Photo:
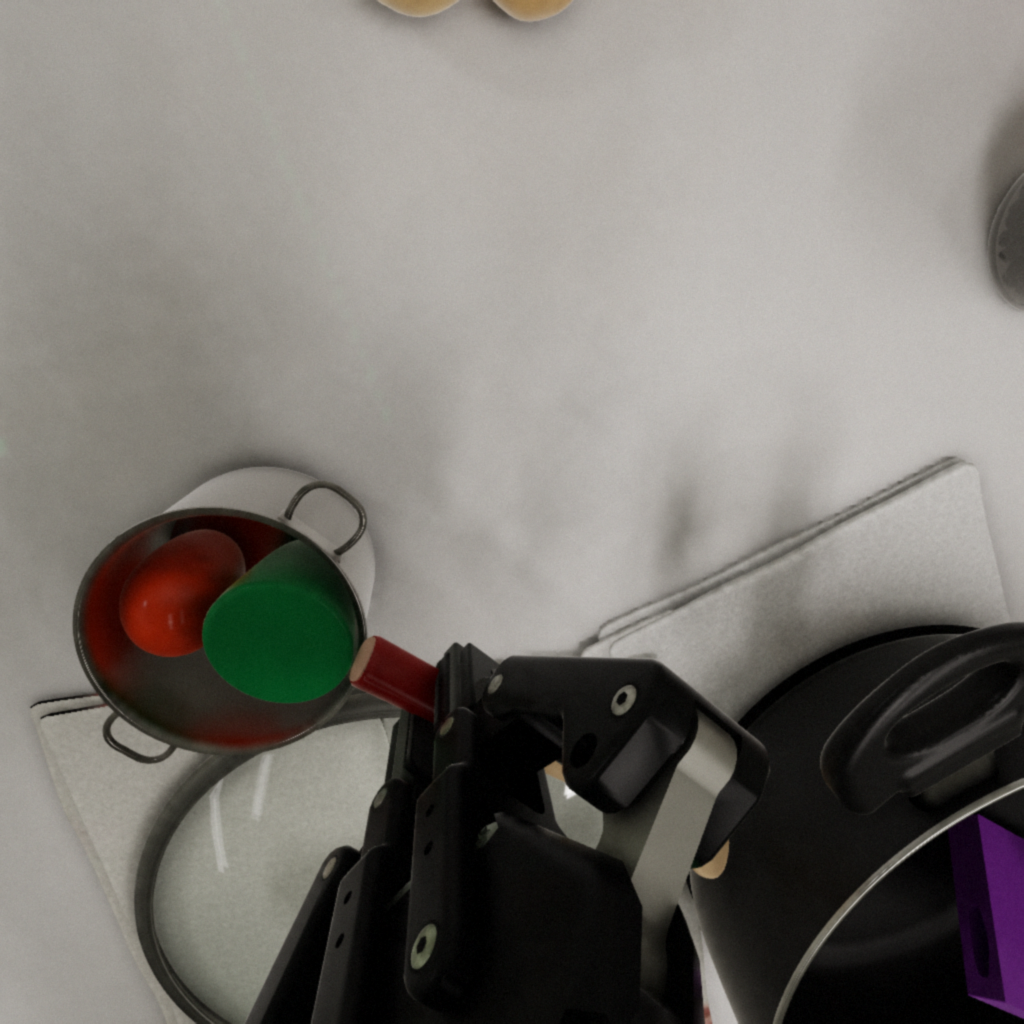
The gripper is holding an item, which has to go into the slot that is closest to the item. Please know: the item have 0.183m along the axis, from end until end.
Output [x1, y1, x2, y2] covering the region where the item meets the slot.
[604, 604, 1024, 1024]
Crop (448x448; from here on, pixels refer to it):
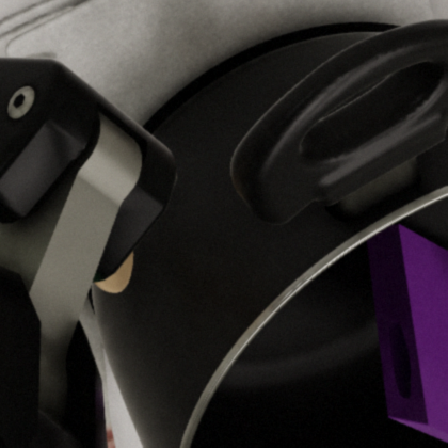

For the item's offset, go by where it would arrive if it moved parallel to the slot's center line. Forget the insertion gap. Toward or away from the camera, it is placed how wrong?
Too much toward the camera
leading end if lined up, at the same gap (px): (134, 233)
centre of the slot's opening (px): (400, 358)

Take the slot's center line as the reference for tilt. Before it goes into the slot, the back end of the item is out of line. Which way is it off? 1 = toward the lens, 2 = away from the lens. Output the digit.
1
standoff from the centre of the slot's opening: 165.7 mm
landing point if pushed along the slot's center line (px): (401, 380)
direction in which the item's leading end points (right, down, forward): [0.71, 0.53, 0.45]
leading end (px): (130, 258)
